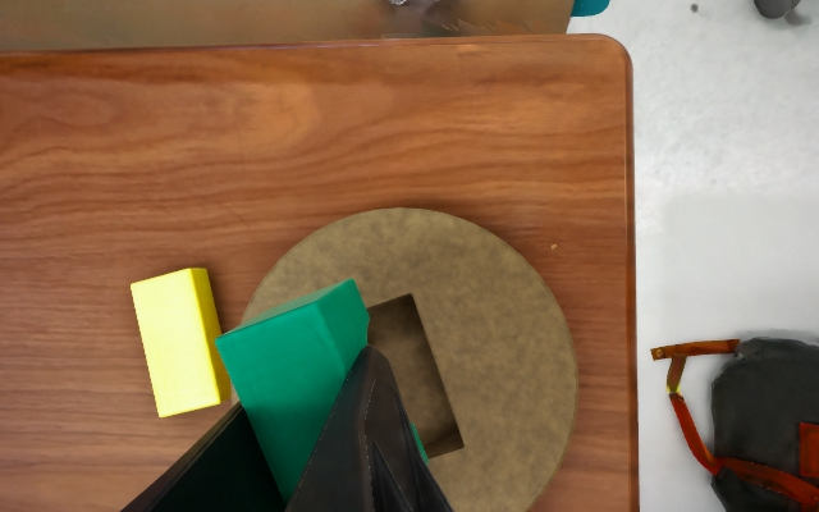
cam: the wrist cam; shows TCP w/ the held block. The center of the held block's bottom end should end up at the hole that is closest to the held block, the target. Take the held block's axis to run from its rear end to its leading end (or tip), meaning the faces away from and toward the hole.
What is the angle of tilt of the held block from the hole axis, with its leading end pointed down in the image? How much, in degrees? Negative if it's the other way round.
-10.9
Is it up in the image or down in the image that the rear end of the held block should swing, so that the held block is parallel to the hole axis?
Up
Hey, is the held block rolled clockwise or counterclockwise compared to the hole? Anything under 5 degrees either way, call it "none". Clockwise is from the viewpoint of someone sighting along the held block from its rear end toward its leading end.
none
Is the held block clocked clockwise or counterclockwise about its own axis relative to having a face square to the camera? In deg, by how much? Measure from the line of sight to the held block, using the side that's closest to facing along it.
Clockwise, 33.2 degrees
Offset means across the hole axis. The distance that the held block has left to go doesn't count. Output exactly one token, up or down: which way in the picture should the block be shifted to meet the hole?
down
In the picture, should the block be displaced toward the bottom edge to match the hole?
Yes
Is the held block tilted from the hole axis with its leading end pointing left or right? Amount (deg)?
Right, 6.2 degrees
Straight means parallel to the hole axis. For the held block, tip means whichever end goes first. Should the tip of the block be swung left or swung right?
It should be swung left.
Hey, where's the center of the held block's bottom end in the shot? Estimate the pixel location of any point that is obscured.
(349, 384)
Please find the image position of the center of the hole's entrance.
(399, 382)
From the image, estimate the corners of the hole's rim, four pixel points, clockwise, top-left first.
(336, 318), (411, 292), (465, 447), (387, 472)
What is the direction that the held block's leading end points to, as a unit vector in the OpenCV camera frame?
[0.18, -0.15, 0.97]
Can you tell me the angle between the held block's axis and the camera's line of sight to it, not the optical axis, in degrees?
29.8 degrees
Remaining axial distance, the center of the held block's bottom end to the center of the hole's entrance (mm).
Unclear when looking along the axis: about 28 to 48 mm. A side view would help.
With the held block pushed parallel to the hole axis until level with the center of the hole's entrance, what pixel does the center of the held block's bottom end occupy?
(370, 359)
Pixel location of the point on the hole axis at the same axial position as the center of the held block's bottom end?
(387, 413)
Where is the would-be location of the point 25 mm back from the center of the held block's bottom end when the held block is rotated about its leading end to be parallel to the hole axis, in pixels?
(328, 408)
